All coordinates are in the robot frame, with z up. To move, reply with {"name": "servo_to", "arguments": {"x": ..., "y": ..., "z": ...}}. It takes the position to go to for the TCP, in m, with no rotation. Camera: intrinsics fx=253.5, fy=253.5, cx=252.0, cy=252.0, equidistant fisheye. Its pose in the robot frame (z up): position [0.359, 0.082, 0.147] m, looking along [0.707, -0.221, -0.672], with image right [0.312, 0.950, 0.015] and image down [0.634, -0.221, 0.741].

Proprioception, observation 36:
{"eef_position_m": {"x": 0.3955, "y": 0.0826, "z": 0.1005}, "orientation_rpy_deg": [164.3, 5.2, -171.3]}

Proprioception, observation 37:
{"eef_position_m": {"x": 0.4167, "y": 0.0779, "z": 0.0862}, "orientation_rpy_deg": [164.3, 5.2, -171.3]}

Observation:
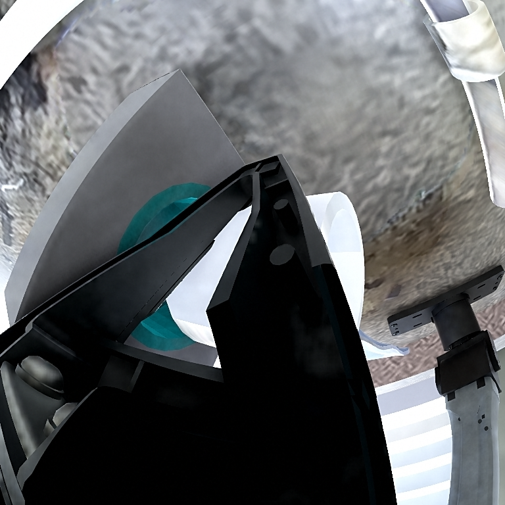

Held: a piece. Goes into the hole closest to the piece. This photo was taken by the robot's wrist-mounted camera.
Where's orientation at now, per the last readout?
[164.3, 5.2, -171.3]

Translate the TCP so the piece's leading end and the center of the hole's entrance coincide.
{"name": "servo_to", "arguments": {"x": 0.4093, "y": 0.0714, "z": 0.0870}}

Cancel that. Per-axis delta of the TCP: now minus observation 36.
{"x": 0.0212, "y": -0.0047, "z": -0.0143}
